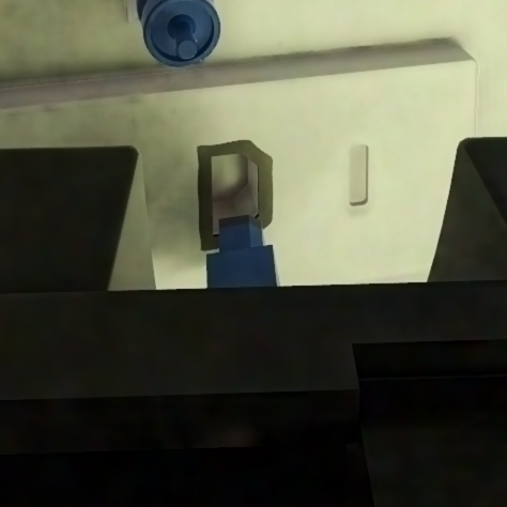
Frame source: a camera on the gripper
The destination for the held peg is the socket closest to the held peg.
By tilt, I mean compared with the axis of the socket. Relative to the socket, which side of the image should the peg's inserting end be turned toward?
Left
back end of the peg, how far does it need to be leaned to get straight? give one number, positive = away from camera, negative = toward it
-5°
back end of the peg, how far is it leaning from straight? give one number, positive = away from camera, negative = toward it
+5°
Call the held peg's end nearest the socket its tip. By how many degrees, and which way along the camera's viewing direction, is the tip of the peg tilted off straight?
5° toward the camera
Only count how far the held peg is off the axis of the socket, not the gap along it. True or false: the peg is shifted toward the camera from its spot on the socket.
False
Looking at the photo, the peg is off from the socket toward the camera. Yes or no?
No
